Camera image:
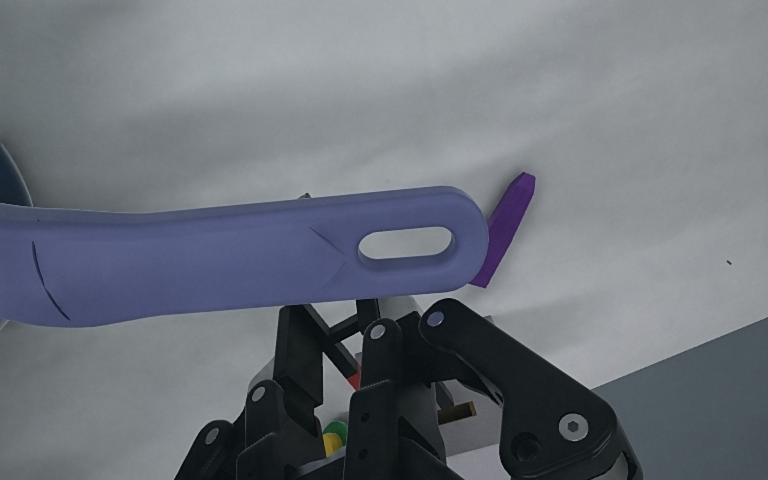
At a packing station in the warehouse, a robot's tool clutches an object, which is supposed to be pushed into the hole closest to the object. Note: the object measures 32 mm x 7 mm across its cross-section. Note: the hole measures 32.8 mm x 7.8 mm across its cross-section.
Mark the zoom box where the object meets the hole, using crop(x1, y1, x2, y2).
crop(250, 240, 480, 470)
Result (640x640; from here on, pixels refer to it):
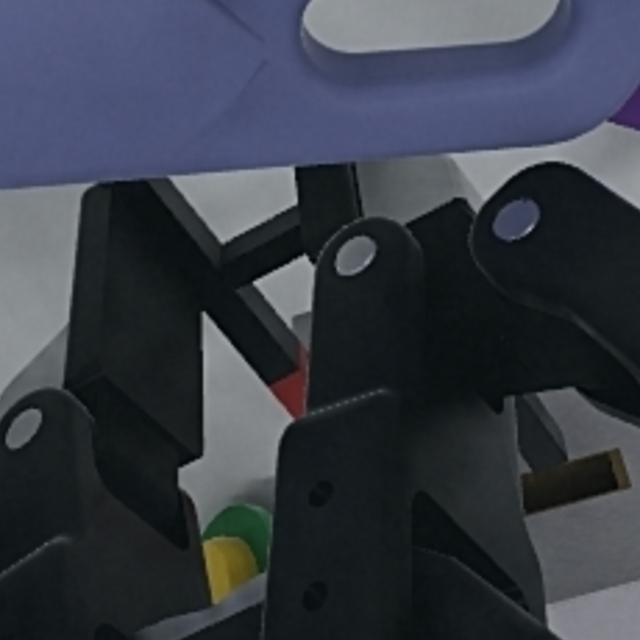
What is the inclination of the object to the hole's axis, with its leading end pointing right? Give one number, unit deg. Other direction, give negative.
14
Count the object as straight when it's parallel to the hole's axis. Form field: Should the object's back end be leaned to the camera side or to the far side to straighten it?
The back end should be leaned 4° to the camera side.
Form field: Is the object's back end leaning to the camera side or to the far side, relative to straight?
The back end leans 4° to the far side.
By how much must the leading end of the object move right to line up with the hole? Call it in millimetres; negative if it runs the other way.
5.9
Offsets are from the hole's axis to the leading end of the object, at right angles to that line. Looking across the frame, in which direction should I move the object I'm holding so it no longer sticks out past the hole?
To the right.
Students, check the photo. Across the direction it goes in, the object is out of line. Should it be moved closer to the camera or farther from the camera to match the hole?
Farther
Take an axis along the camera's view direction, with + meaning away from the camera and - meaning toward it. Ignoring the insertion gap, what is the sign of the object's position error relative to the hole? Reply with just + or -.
-
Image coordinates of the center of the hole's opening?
x=520, y=495
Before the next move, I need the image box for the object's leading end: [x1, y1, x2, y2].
[393, 429, 569, 543]
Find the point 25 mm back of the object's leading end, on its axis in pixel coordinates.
x=402, y=386
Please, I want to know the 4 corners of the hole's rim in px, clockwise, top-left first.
x=424, y=502, x=608, y=452, x=619, y=488, x=430, y=540
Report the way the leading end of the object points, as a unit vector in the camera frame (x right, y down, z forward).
[0.51, 0.77, 0.38]
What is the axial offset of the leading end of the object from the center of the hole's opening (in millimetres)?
9.4
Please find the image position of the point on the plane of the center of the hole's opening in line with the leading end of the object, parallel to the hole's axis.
x=493, y=524
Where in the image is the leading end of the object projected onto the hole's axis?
x=507, y=458
